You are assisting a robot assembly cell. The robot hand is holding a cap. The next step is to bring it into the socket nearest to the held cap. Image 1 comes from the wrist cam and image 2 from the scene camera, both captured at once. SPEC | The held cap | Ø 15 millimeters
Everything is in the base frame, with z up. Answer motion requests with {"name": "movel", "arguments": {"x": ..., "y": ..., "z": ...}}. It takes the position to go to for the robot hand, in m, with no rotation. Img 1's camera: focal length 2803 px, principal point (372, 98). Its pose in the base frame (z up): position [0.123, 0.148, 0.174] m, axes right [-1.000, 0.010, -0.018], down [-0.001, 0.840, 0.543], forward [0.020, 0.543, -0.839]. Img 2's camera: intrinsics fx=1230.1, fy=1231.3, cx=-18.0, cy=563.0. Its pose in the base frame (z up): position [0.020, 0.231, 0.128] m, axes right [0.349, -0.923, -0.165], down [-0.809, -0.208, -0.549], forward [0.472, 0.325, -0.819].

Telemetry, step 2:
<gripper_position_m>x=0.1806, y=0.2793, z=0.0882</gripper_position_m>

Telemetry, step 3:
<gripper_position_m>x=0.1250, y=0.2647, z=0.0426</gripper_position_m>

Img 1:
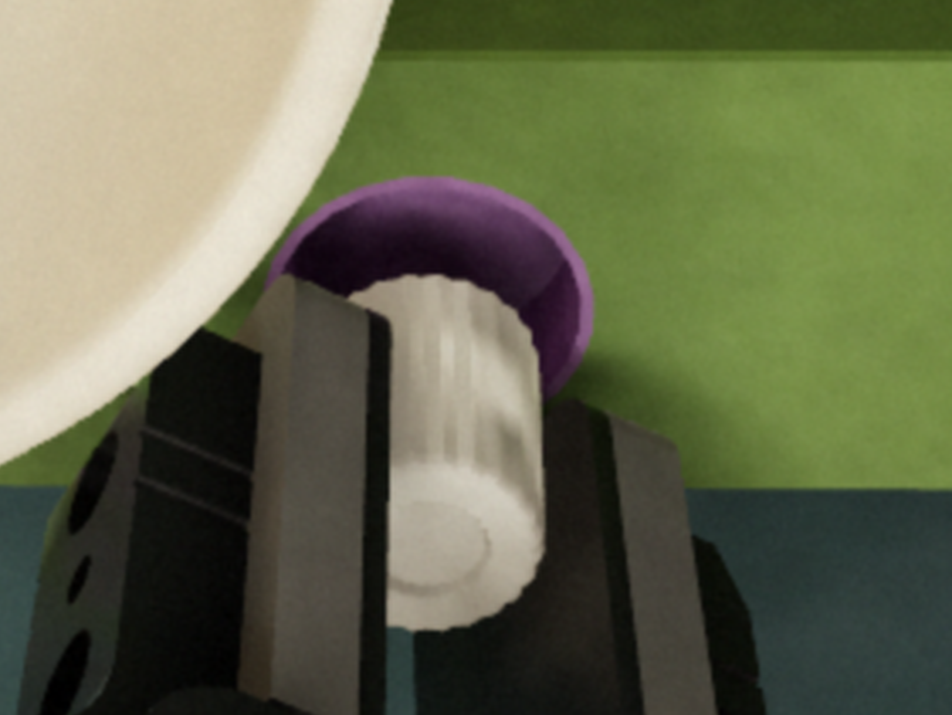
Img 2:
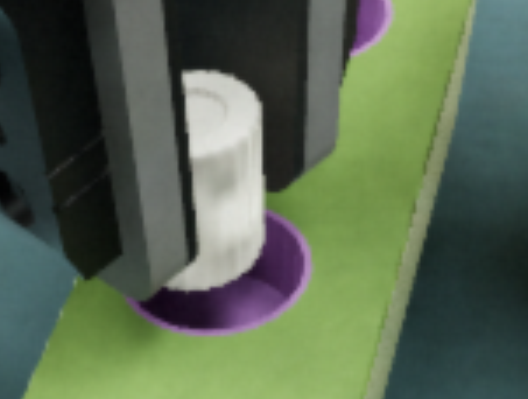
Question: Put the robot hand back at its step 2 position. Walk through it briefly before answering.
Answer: Now at x=0.1250, y=0.2647, z=0.0426
Move by x=0.0556, y=0.0146, z=0.0456
x: 0.1250 + 0.0556 = 0.1806
y: 0.2647 + 0.0146 = 0.2793
z: 0.0426 + 0.0456 = 0.0882
So: {"name": "movel", "arguments": {"x": 0.1806, "y": 0.2793, "z": 0.0882}}
